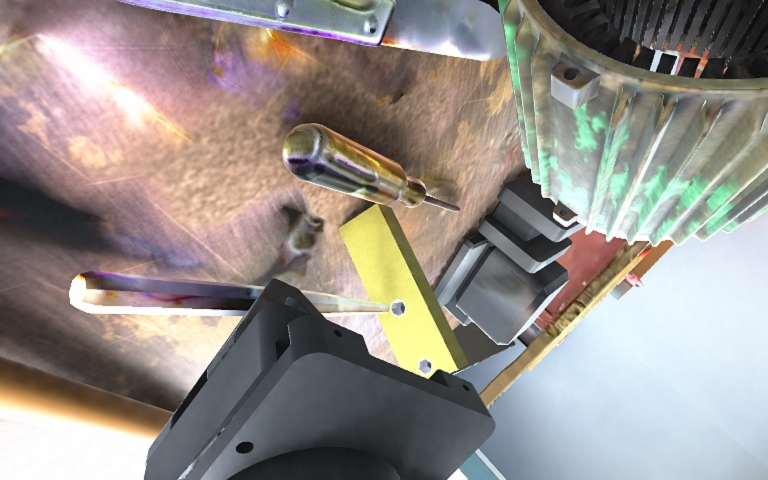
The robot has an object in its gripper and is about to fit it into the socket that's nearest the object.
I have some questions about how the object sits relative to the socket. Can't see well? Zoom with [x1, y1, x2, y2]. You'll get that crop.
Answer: [340, 250, 440, 350]
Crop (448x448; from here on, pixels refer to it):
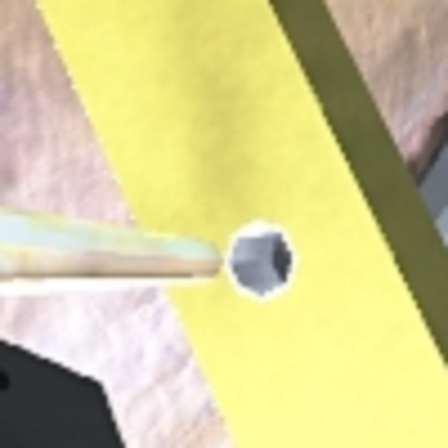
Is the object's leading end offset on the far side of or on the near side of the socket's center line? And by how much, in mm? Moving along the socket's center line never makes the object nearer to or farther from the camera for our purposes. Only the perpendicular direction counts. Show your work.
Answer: Leading end at x=204, y=262, socket at x=260, y=260
Gap along the axis ≈ 8.8 mm
Pushed straight in, it lands at x=230, y=260
Its miss has a component of 30.0 px to the far side
Scale that way ≈ 6.46 px/mm
Offset = 30.0 / 6.46 = 4.6 mm
Final answer: far side, 4.6 mm
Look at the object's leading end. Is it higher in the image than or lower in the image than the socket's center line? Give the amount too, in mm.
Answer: higher, 0.4 mm
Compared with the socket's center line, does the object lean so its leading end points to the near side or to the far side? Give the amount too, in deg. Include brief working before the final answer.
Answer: Leading end at x=204, y=262
30 mm back along its center line: x=79, y=254
If it were straight, that would be at x=101, y=269
The difference has a component of 22.0 px to the far side
At about 7.03 px/mm, that's 22.0 / 7.03 = 3.1 mm
Its rear end leans asin(3.1 / 30) = 6° that way, so its leading end points to the near side
Final answer: near side, 6°
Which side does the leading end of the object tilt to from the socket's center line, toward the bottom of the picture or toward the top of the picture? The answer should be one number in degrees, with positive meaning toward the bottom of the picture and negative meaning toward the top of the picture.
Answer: 4
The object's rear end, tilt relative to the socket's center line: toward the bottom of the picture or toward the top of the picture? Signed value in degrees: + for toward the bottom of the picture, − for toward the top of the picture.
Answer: -4
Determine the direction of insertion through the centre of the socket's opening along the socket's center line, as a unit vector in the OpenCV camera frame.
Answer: [0.43, 0.10, 0.90]
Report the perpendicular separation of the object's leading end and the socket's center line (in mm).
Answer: 4.6 mm
